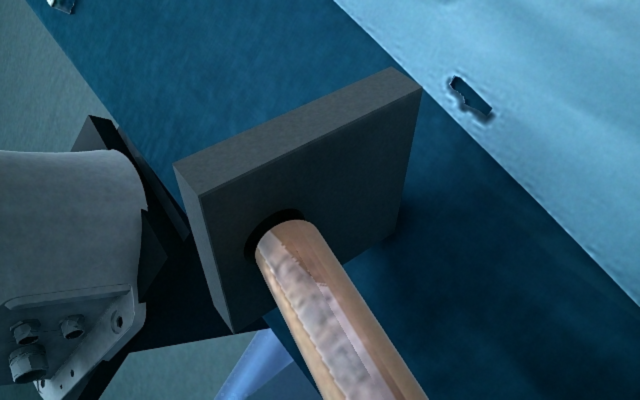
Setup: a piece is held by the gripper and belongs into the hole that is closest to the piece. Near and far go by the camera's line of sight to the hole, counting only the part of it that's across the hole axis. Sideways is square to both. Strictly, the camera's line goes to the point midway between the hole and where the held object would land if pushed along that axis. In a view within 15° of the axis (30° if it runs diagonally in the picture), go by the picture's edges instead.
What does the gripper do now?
Swing the piece's tail end 9° right and 9° away from the camera, pivoting on its leading end. Move the piece 1.5 mm left and 1.8 mm toward the camera. Then guide it straight in.
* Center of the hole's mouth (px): (275, 237)
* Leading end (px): (285, 242)
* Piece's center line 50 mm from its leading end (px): (348, 353)
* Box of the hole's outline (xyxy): [243, 208, 304, 265]
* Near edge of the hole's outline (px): (261, 221)
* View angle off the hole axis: 57°
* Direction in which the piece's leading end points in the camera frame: [-0.43, -0.61, 0.67]
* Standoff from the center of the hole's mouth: 3.5 mm
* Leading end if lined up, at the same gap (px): (280, 243)
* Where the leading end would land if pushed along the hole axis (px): (280, 236)
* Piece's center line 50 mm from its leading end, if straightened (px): (374, 344)
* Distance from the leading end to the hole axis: 2.4 mm
